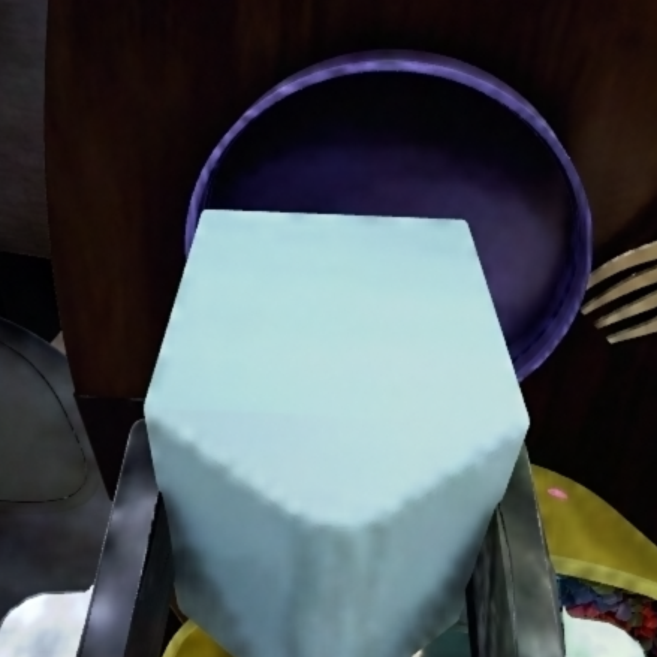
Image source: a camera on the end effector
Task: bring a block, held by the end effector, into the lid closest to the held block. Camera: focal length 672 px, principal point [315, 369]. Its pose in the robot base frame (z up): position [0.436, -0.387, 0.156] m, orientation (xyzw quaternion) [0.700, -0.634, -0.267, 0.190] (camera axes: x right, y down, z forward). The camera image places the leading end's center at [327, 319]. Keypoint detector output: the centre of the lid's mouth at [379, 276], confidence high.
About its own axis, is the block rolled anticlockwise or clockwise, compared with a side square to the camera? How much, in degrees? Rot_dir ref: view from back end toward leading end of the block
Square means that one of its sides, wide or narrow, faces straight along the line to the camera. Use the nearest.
clockwise, 2 degrees
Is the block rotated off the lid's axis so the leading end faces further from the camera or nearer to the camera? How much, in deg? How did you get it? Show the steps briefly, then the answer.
If it were straight, the block would be seen about 34° from end-on
It's seen about 37° from end-on
Its back end leans 37 - 34 = 3° further from the camera, so its leading end points nearer to the camera
So: nearer, 3 degrees
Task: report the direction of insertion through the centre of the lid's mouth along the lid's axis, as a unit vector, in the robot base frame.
[0.00, 0.00, -1.00]
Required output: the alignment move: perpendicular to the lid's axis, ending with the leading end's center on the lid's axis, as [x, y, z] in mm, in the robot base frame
[1.1, -10.0, 0.0]
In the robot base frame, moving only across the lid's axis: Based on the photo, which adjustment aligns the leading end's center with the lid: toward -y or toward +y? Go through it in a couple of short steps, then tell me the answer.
Move to the right ≈ 10.0 mm, along [-0.05, -1.00, 0.00]
Move further from the camera ≈ -1.7 mm, along [-1.00, 0.05, 0.00]
y: 10.0 × -1.0 + -1.7 × 0.05 = -10.1 mm
So: -y
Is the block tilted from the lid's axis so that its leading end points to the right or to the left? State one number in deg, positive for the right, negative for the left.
-7
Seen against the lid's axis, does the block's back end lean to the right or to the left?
right
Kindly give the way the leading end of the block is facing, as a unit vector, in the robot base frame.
[0.05, 0.11, -0.99]
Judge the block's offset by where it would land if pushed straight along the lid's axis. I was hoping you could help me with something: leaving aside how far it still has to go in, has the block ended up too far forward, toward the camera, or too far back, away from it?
back
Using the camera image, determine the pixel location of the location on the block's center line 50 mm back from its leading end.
[324, 508]
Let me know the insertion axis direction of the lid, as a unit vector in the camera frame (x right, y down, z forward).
[0.13, -0.61, 0.78]
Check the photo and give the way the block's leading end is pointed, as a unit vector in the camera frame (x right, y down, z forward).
[0.02, -0.66, 0.75]
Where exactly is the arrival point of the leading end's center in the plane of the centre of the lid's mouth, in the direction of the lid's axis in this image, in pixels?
[337, 275]
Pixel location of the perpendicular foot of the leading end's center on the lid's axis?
[374, 320]
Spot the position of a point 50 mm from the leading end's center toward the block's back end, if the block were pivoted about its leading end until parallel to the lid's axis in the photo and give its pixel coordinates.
[289, 494]
